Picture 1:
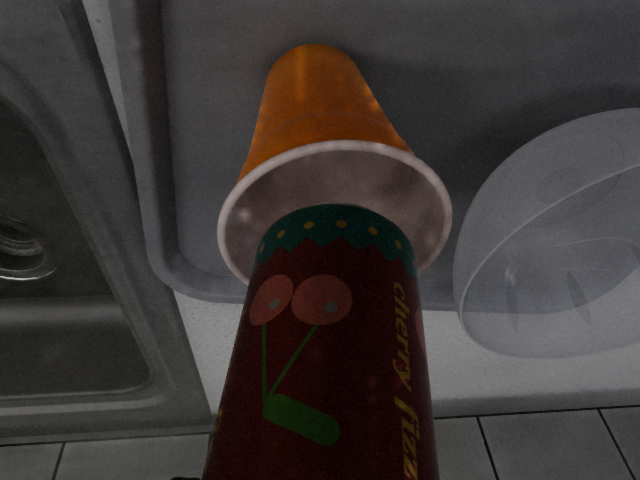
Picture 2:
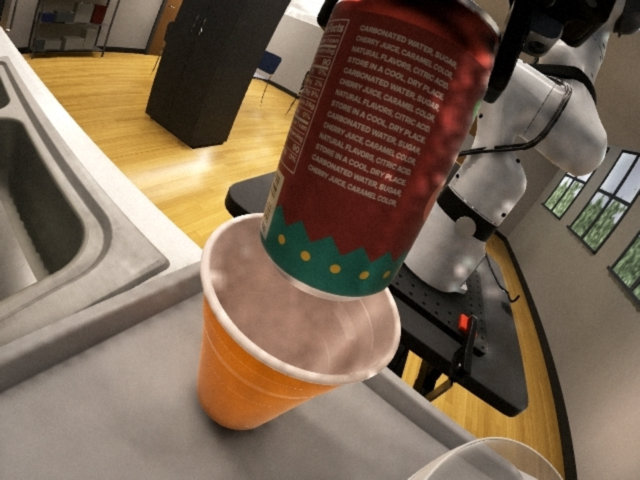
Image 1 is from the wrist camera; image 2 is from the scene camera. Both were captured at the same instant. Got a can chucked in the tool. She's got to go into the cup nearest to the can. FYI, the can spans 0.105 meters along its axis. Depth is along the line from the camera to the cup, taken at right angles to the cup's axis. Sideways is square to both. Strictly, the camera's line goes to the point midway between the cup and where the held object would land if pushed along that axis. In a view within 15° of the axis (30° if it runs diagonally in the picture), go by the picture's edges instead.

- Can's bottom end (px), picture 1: x=336, y=247
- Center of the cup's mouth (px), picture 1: x=336, y=241
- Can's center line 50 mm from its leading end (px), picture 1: x=328, y=371
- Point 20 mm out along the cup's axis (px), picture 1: x=342, y=281
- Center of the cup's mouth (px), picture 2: x=311, y=281
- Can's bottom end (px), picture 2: x=322, y=263
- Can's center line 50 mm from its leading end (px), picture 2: x=369, y=149
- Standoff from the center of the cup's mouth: 7.3 mm
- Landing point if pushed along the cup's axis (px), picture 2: x=314, y=275
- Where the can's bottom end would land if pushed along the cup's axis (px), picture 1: x=334, y=233
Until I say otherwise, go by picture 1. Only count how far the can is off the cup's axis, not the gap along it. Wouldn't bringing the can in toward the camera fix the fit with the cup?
No
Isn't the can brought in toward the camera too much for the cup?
Yes
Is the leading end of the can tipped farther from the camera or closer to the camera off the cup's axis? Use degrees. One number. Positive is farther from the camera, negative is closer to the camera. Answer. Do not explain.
+3
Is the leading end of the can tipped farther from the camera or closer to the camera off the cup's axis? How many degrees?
Farther, 3°
